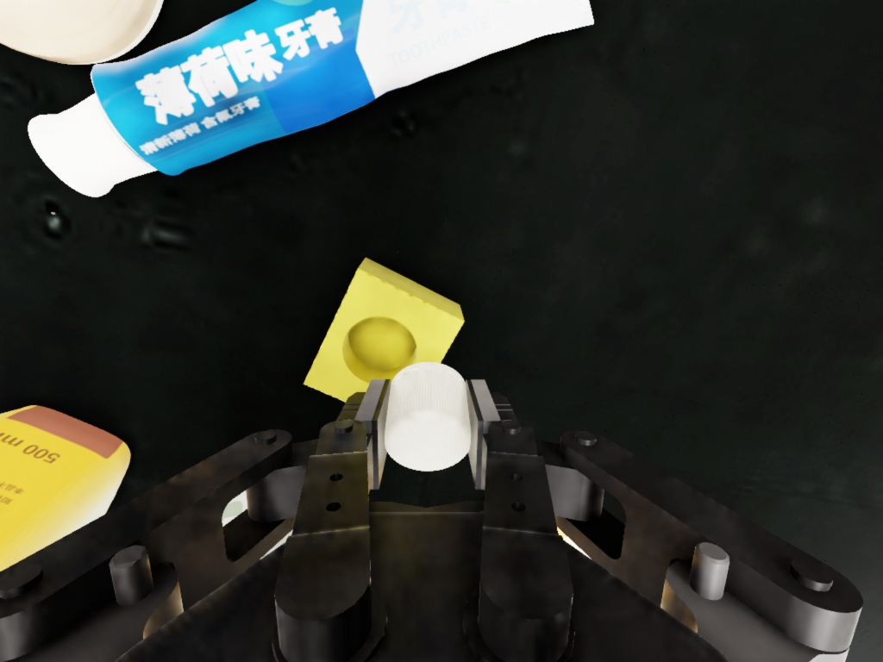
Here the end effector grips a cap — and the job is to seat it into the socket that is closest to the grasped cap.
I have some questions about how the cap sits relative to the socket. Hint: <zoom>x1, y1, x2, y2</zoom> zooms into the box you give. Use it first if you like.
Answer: <zoom>280, 230, 540, 490</zoom>
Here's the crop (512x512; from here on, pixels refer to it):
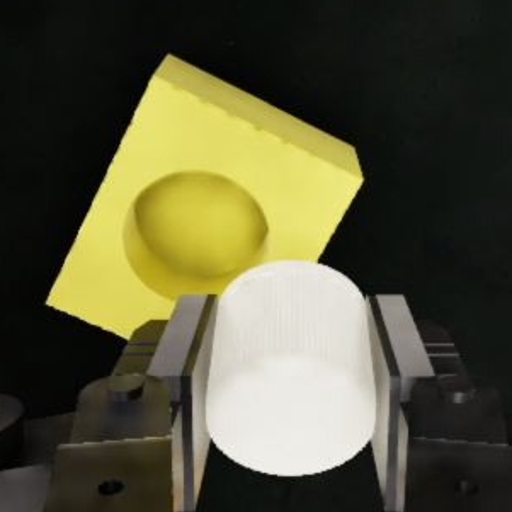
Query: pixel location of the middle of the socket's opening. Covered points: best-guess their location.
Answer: x=196, y=239
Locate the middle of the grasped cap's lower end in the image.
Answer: x=292, y=319
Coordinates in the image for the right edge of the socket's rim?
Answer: x=269, y=247
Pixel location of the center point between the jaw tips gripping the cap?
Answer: x=291, y=357
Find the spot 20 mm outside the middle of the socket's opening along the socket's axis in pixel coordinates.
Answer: x=186, y=281
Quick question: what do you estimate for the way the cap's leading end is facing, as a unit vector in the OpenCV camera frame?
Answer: [-0.02, -0.55, 0.84]
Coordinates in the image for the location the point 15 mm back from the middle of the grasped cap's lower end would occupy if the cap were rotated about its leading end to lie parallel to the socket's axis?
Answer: x=293, y=361
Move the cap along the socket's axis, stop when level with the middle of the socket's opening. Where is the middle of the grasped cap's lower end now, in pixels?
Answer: x=290, y=270
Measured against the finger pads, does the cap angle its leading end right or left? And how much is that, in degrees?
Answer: 0°
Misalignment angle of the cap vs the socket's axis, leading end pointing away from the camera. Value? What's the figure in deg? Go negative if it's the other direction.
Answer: -13
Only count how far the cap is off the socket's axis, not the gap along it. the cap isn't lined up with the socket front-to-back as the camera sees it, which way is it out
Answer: back, away from the camera
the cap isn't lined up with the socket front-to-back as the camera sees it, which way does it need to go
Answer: forward, toward the camera
